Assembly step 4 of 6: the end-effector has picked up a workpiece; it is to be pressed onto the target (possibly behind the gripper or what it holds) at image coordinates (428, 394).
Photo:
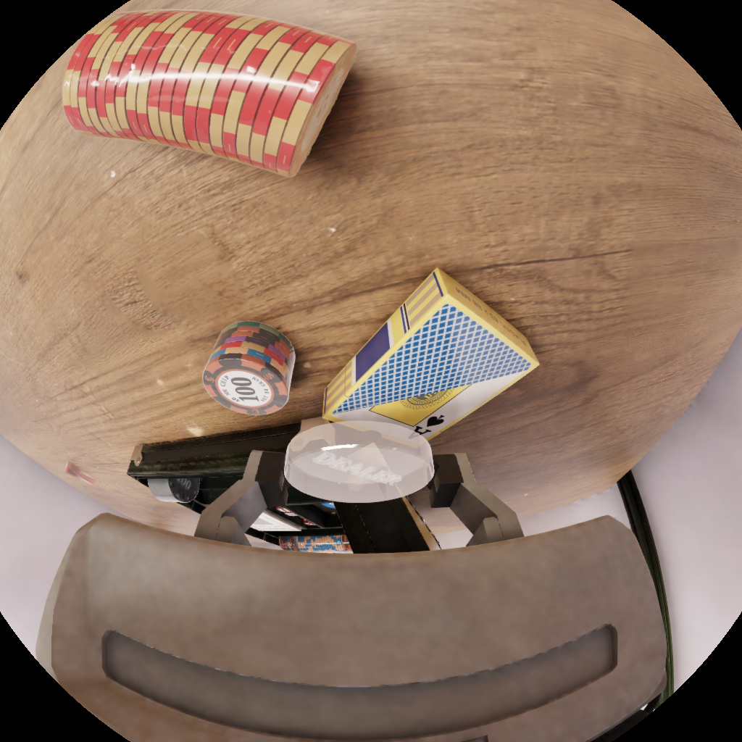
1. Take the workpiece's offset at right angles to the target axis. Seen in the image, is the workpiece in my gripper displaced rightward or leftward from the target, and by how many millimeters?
Leftward, 33 mm
